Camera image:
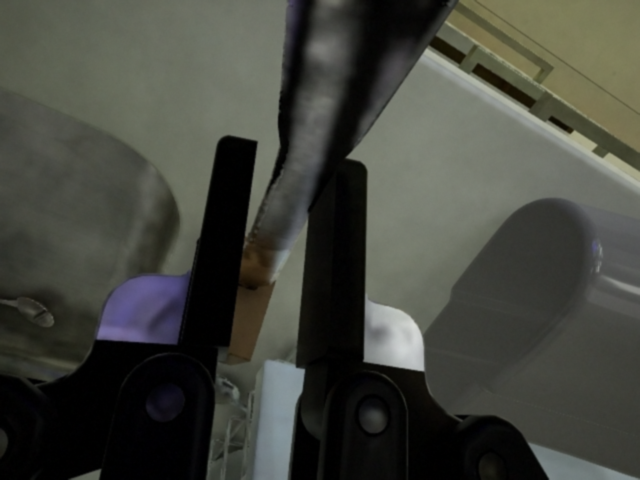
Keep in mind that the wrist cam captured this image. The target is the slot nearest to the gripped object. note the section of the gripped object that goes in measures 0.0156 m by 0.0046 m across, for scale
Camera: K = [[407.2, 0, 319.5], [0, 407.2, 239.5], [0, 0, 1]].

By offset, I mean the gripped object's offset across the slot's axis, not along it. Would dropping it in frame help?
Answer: No
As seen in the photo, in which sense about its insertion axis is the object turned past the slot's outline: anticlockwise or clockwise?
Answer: anticlockwise
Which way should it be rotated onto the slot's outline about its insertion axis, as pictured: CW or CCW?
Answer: CW
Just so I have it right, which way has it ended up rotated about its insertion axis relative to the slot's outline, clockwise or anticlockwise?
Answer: Anticlockwise
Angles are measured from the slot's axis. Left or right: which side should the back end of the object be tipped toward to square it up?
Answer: Right
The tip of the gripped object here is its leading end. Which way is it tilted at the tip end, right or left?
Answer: right
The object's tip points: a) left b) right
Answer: b
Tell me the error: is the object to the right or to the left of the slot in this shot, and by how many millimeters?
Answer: To the right, 5 millimeters
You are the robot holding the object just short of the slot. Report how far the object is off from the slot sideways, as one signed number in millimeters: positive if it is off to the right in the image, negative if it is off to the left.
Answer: +5 mm
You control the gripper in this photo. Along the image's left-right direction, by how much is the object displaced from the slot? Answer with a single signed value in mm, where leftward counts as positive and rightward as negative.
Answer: -5 mm
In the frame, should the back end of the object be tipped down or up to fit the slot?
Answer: up
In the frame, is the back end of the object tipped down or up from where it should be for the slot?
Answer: down
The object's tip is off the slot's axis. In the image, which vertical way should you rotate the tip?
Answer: Down
